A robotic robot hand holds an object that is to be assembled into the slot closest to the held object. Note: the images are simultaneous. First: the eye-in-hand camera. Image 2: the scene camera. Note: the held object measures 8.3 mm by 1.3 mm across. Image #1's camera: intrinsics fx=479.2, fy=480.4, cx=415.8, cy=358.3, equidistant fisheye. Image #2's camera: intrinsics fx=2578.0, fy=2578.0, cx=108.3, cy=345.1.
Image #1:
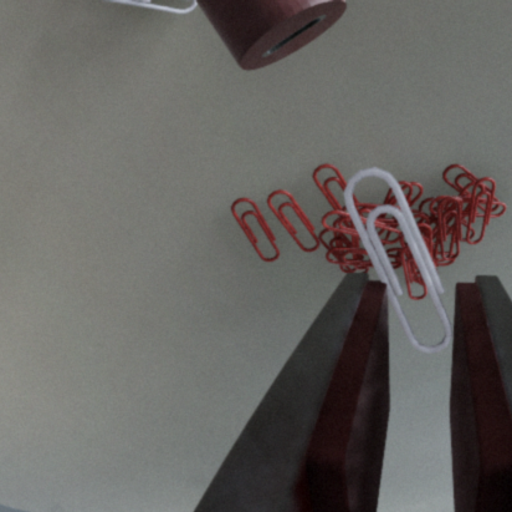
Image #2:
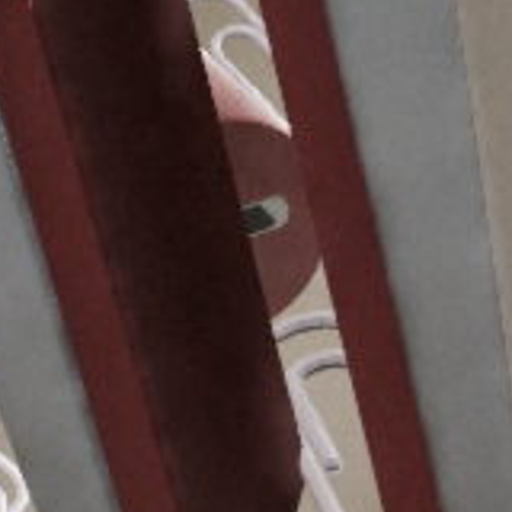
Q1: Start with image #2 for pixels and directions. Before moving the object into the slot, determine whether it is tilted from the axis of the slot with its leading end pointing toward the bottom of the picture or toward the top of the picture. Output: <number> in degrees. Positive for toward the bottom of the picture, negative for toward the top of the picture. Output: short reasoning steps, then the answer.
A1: Leading end at x=294, y=320
10 mm back along its center line: x=331, y=387
If it were straight, that would be at x=351, y=383
The difference has a component of 2.6 px toward the bottom of the picture
At about 14.59 px/mm, that's 2.6 / 14.59 = 0.2 mm
Its back end leans asin(0.2 / 10) = 1° that way, so its leading end points toward the top of the picture
Answer: -1
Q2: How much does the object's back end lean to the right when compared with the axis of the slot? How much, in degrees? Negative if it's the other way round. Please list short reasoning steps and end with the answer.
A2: Leading end at x=294, y=320
10 mm back along its center line: x=331, y=387
If it were straight, that would be at x=351, y=383
The difference has a component of 19.2 px to the left
At about 15.21 px/mm, that's 19.2 / 15.21 = 1.3 mm
Its back end leans asin(1.3 / 10) = 7° that way, so its leading end points to the right
Answer: -7
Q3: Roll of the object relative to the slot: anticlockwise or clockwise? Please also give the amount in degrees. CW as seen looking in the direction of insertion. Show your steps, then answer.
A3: Across its leading end, its midline runs from x=251, y=334 to x=338, y=306
Matched to the slot, that would run from x=250, y=333 to x=338, y=307
So it's rolled about 0°
Answer: 0°
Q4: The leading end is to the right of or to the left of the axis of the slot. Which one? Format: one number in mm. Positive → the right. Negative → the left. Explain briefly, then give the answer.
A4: Leading end at x=294, y=320, slot at x=220, y=232
Gap along the axis ≈ 22.5 mm
Pushed straight in, it lands at x=186, y=200
Its miss has a component of 34.3 px to the left
Scale that way ≈ 13.01 px/mm
Offset = 34.3 / 13.01 = 2.6 mm
Answer: -2.6
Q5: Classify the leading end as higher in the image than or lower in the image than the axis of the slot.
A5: higher
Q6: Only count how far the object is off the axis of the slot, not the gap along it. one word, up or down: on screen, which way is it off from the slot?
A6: up
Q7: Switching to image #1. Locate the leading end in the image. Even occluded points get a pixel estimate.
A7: x=360, y=169
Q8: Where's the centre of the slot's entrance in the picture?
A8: x=293, y=35
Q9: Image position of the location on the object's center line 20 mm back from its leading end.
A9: x=416, y=293
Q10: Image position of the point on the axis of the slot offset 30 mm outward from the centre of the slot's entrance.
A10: x=400, y=203
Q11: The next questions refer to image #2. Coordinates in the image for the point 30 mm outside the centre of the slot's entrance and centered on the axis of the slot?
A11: x=373, y=401
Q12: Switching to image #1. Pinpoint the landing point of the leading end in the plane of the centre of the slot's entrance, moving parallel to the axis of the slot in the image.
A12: x=276, y=39
